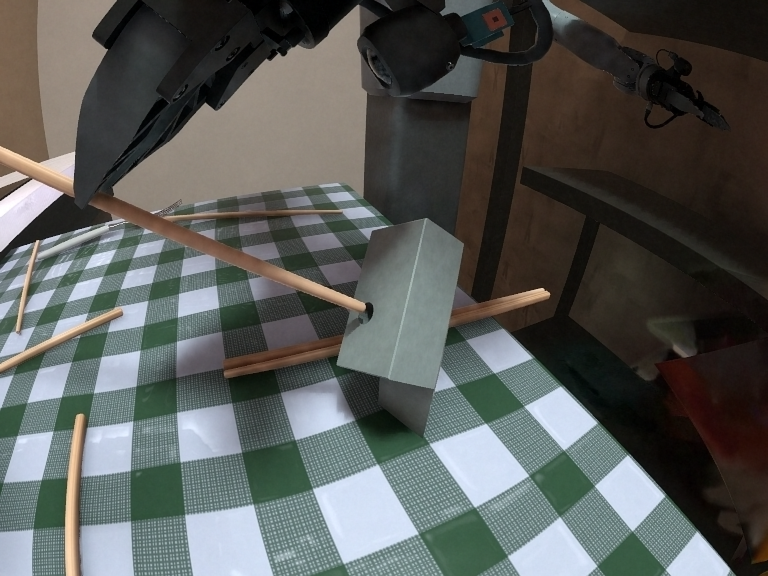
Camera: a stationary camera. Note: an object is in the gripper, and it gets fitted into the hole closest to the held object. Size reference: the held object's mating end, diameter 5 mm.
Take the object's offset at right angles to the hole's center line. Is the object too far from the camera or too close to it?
Too close to the camera, by 1 mm.

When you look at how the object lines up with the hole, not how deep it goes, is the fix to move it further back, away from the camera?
Yes

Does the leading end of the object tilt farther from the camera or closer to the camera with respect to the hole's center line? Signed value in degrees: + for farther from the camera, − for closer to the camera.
-15

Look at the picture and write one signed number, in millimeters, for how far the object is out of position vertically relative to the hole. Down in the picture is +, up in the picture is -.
-1 mm

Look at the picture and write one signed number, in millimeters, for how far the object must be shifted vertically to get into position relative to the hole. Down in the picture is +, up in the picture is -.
+1 mm

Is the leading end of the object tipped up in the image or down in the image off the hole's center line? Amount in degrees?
0 degrees

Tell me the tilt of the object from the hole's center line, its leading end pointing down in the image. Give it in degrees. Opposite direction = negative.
0
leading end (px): (364, 308)
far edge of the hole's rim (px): (359, 310)
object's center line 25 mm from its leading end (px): (307, 286)
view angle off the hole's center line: 54 degrees
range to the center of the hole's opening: 14.7 cm
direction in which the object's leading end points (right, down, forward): [0.85, 0.36, 0.38]
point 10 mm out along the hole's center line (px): (346, 306)
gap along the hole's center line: 2 mm
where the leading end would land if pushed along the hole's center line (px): (368, 310)
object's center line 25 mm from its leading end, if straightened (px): (312, 288)
